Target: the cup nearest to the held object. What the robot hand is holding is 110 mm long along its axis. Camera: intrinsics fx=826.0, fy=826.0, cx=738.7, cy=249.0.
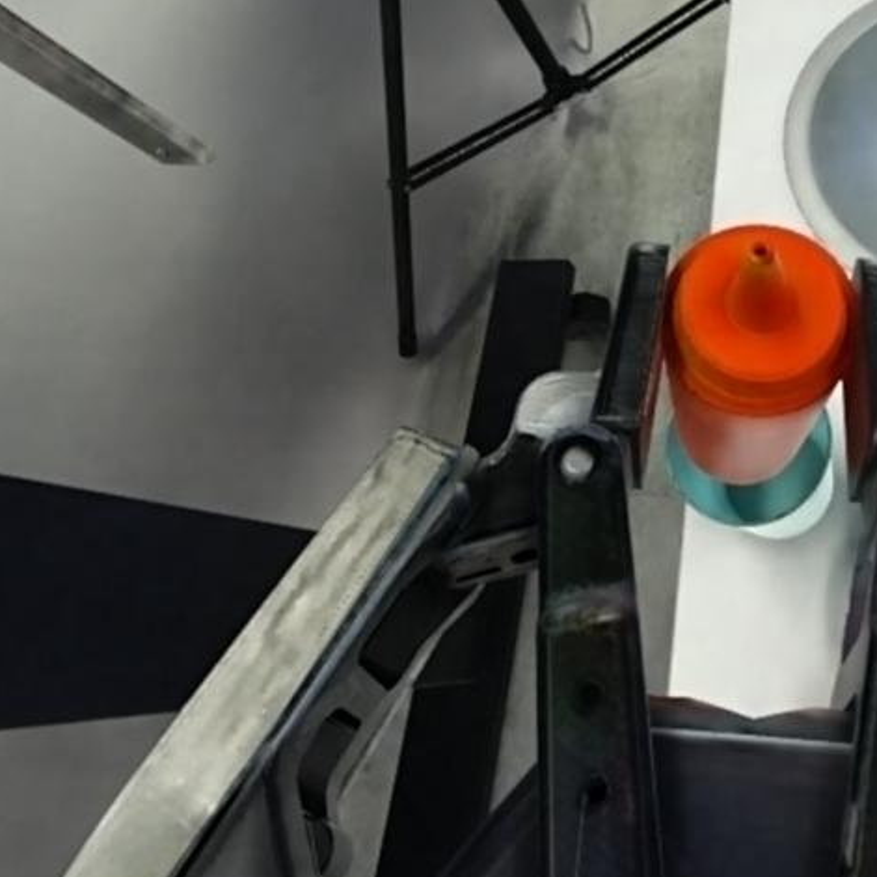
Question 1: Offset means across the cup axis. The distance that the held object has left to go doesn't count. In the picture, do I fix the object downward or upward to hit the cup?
Fix it downward in the picture.
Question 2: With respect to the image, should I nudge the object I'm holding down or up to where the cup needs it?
down
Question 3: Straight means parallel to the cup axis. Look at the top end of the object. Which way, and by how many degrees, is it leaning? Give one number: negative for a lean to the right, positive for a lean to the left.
-12°
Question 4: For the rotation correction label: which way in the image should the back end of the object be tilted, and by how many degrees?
Left, 12°
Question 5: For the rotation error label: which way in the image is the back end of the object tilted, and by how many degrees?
Right, 12°
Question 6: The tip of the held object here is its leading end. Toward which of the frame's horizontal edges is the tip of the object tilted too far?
Toward the top edge
